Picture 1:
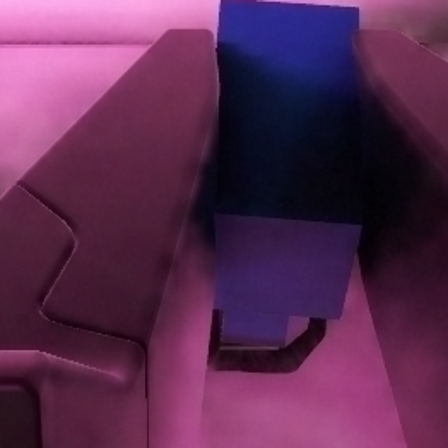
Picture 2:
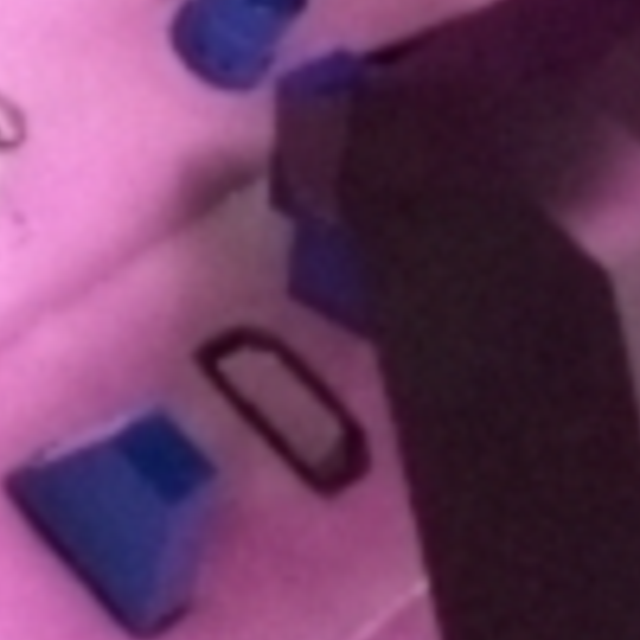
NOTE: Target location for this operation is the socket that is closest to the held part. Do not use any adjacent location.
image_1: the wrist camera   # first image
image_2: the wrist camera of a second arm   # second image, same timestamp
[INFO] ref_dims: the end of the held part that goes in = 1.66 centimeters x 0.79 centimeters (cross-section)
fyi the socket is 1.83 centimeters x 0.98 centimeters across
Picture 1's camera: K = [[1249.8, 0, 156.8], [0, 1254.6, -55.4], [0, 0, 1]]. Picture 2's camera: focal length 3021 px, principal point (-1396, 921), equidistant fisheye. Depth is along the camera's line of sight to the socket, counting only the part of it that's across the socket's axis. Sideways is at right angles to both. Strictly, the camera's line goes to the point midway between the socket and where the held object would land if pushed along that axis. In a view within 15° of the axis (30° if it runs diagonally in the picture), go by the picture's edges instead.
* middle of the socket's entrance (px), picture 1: (261, 263)
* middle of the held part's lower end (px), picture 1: (267, 263)
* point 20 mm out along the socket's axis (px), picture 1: (276, 259)
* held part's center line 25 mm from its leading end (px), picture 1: (284, 114)
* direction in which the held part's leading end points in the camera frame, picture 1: [0.01, 0.67, 0.74]
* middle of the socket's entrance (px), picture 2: (290, 406)
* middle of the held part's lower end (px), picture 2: (363, 315)
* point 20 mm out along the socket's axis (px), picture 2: (370, 303)
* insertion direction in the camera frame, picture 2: [-0.01, 0.43, 0.90]
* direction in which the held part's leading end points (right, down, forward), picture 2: [0.23, 0.73, 0.64]
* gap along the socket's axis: 19 mm
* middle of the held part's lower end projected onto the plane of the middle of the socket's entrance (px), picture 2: (289, 411)
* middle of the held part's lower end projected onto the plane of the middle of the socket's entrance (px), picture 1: (254, 267)

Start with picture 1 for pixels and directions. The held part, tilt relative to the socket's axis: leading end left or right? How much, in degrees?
0°

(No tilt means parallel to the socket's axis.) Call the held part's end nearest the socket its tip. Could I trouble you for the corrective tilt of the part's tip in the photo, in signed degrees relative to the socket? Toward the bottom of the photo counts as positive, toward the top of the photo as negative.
-27°

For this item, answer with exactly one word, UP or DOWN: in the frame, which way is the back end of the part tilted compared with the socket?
UP

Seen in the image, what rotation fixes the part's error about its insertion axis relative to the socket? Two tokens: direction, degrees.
anticlockwise 5

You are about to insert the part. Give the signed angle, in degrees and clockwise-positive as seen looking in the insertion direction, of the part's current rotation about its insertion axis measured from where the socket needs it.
+5°

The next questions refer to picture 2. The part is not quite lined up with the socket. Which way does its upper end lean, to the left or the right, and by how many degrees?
To the left, 26°

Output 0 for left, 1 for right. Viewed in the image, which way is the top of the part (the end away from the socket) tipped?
0
